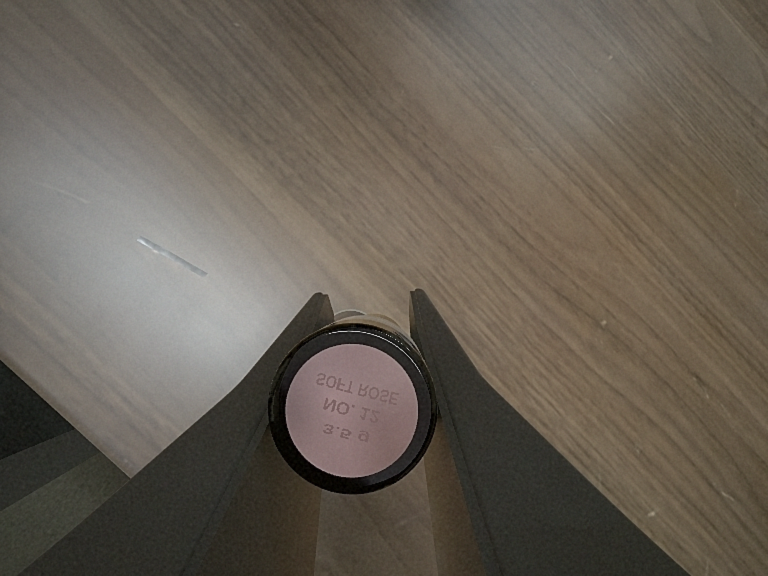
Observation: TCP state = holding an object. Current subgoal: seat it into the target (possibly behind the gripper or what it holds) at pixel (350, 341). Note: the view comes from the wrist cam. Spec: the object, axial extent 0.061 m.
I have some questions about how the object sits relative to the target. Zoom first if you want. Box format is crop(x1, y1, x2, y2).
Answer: crop(300, 170, 620, 490)
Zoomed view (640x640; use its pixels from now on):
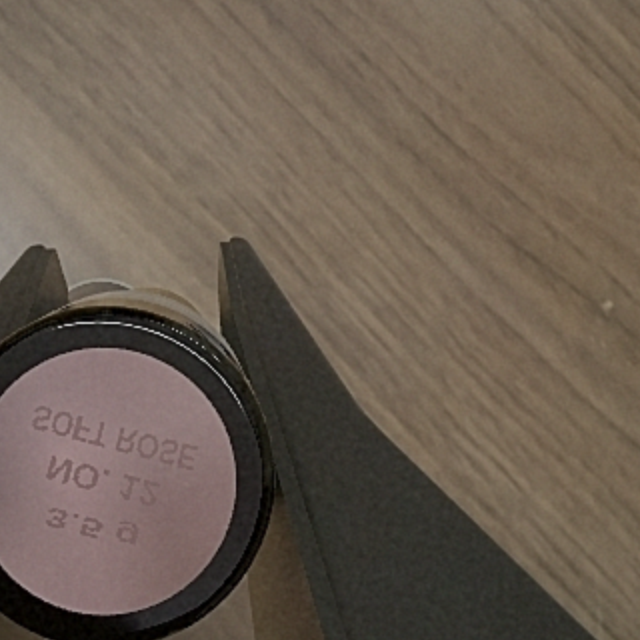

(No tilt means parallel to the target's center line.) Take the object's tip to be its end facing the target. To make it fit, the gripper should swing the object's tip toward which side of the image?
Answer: Left

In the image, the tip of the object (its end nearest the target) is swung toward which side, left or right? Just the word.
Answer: right
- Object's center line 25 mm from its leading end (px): x=137, y=381

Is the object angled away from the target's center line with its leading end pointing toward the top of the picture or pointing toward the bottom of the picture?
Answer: Up

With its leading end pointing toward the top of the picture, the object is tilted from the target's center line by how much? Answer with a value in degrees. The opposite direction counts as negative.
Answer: 6

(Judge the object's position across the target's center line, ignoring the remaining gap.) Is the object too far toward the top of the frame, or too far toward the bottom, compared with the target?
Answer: Too far toward the bottom

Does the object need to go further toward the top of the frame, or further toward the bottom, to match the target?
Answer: Further toward the top
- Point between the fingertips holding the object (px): x=131, y=262
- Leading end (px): x=148, y=351
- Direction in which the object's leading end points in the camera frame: [0.02, 0.02, 1.00]
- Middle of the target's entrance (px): x=101, y=342
